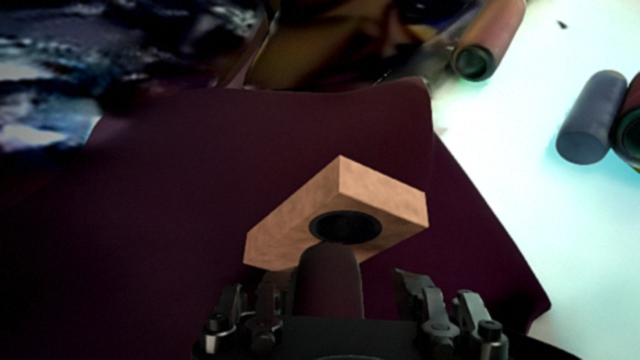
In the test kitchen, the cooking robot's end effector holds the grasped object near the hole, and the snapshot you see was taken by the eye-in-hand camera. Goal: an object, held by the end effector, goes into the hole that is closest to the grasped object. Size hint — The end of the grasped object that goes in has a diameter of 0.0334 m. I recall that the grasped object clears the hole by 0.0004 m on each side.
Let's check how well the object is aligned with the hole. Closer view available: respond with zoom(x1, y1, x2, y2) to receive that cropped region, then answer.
zoom(260, 190, 420, 350)
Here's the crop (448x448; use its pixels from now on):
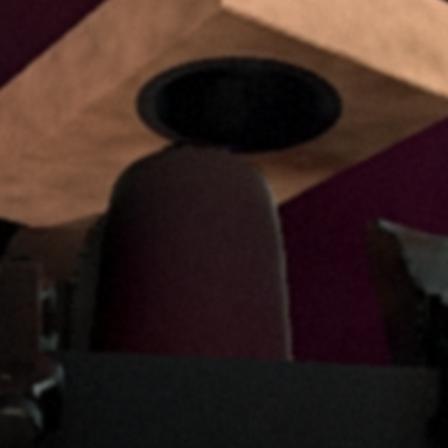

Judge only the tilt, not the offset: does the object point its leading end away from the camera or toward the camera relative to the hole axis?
Away

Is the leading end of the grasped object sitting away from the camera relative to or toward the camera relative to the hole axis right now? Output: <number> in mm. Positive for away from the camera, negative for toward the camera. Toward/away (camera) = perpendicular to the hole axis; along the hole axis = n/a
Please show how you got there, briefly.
Leading end at [194, 170], hole at [238, 108]
Gap along the axis ≈ 10.9 mm
Pushed straight in, it lands at [195, 121]
Its miss has a component of 13.2 px away from the camera
Scale that way ≈ 2.3 px/mm
Offset = 13.2 / 2.3 = 5.7 mm
=> 5.7
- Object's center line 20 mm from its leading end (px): [191, 250]
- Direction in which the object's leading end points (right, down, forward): [0.04, -0.62, 0.79]
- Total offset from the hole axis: 10.4 mm
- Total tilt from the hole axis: 18°
